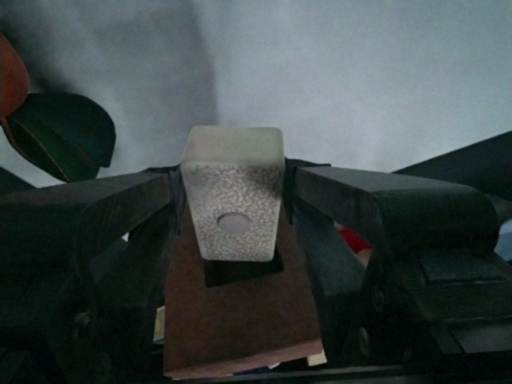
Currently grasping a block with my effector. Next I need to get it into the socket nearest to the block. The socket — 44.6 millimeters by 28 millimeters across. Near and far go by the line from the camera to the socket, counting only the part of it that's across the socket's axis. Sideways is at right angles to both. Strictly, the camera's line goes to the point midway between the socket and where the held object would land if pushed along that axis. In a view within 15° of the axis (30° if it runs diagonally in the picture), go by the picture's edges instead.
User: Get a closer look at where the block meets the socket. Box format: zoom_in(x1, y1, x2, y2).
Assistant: zoom_in(110, 120, 340, 350)
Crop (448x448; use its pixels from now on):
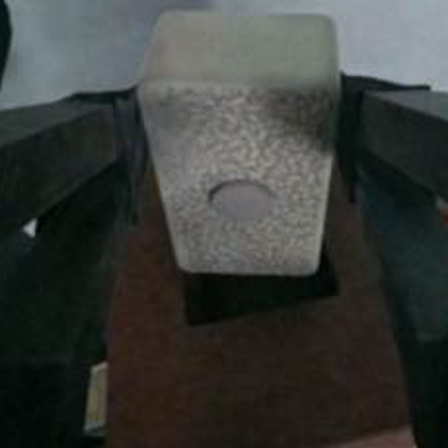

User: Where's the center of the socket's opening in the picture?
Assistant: (256, 265)

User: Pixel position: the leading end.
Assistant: (250, 240)

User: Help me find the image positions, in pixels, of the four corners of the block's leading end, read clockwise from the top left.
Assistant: (193, 206), (313, 209), (313, 277), (181, 273)

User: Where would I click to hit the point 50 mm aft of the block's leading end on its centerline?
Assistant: (240, 122)

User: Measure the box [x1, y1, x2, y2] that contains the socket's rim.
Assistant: [180, 209, 341, 328]

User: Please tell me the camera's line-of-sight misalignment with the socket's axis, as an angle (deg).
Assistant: 26 degrees

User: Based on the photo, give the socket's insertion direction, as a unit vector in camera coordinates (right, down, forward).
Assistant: [0.12, 0.60, 0.79]

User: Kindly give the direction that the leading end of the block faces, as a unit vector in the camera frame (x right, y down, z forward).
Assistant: [0.00, 0.67, 0.74]

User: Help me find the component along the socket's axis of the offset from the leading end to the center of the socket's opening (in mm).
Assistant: 5.6 mm

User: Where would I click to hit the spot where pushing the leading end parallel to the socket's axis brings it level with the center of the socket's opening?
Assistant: (253, 248)

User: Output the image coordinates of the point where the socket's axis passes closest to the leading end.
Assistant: (253, 257)

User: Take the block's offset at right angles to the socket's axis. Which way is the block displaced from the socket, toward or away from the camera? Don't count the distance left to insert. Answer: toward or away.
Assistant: away

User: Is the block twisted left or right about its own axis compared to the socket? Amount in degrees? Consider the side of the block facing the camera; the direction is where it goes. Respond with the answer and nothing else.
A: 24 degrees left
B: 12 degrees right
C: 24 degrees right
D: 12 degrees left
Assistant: D

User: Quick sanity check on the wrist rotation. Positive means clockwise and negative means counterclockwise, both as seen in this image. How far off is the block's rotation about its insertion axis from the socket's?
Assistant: 12°

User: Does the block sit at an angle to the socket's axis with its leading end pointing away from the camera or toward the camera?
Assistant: toward

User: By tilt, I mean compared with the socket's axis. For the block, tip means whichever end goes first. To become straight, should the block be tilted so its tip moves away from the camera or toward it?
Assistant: It should be tilted so its tip moves away from the camera.

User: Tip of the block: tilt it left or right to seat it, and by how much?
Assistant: Right by 8°

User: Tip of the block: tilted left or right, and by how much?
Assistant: Left by 8°

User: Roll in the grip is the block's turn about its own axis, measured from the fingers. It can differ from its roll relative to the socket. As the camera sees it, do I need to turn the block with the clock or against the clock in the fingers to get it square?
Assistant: against

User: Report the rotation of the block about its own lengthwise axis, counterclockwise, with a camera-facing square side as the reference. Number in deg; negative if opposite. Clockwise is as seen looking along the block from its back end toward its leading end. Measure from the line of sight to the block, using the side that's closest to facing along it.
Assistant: -8
